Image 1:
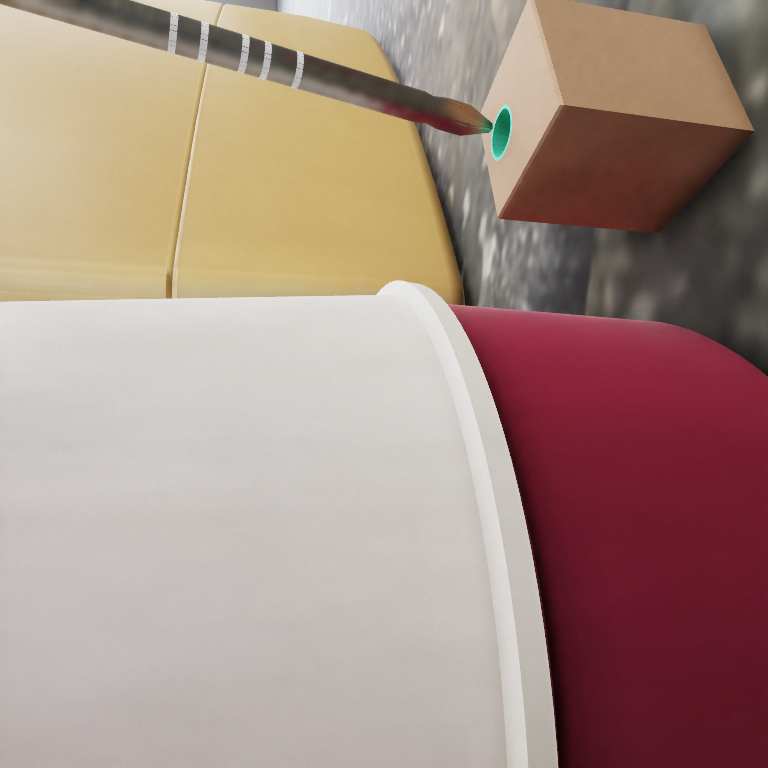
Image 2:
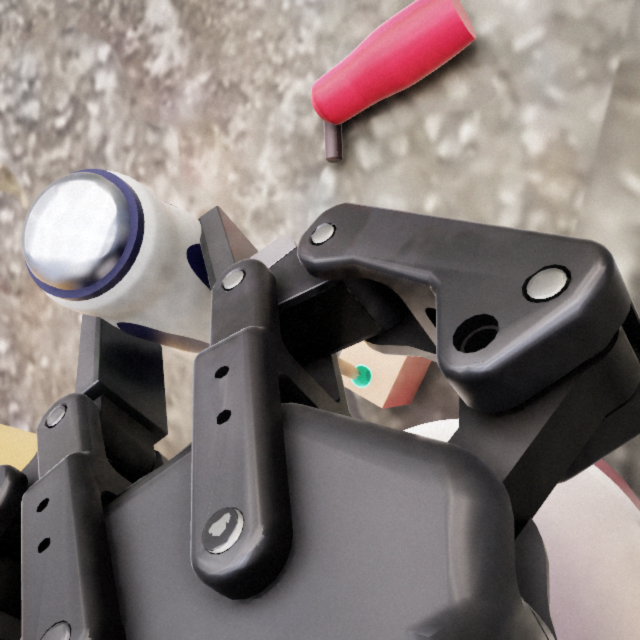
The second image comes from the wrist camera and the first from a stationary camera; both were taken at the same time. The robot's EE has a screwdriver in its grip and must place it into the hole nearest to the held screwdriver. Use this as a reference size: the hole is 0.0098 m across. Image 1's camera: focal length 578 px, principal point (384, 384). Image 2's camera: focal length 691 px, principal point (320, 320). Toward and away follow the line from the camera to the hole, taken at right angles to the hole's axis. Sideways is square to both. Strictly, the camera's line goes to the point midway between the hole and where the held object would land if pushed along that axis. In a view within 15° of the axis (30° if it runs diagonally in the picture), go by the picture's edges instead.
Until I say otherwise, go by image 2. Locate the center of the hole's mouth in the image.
(361, 376)
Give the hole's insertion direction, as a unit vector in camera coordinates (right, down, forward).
[0.45, 0.05, 0.89]
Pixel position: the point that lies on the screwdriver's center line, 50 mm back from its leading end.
(325, 358)
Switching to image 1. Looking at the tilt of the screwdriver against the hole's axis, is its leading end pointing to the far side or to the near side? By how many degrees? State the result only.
Far side, 10°
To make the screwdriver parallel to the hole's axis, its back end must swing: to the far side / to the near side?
Far side
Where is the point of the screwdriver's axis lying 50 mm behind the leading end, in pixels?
(267, 61)
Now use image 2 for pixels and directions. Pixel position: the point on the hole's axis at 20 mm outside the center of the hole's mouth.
(344, 377)
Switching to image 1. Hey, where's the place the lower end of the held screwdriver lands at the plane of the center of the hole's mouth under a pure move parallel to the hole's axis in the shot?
(500, 129)
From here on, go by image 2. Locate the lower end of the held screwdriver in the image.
(358, 375)
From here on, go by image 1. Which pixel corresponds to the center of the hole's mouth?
(501, 133)
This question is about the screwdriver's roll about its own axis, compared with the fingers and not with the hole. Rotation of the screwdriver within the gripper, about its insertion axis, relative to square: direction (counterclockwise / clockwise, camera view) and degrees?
counterclockwise, 11°
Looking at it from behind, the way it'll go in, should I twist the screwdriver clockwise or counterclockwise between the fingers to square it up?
clockwise
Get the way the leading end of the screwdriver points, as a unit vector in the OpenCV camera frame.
[0.91, 0.07, 0.41]
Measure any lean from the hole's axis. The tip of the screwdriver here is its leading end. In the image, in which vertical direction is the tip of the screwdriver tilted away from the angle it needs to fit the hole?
Down
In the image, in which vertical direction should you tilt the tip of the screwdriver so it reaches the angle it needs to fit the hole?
Up
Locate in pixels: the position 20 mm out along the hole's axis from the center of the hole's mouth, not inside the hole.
(413, 122)
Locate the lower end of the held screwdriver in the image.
(492, 128)
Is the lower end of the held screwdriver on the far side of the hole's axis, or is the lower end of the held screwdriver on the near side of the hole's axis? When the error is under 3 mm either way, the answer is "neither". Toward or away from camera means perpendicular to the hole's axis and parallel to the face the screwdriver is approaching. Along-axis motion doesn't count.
neither
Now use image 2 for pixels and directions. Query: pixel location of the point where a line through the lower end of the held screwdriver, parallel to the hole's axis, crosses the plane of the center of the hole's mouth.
(359, 375)
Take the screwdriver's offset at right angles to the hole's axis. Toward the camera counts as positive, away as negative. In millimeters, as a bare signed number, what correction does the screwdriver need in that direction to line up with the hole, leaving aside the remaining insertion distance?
0.9
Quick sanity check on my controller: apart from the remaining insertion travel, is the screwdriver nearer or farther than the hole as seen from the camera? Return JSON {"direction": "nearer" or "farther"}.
{"direction": "farther"}
